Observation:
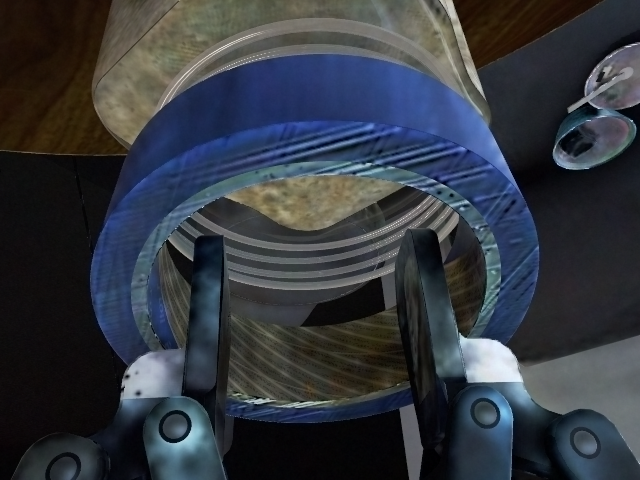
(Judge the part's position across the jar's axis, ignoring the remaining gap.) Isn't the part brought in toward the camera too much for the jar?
Yes

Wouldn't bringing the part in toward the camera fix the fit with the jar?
No

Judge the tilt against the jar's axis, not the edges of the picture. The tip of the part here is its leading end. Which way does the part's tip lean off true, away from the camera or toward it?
Away

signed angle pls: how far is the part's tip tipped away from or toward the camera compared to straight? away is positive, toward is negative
+11°
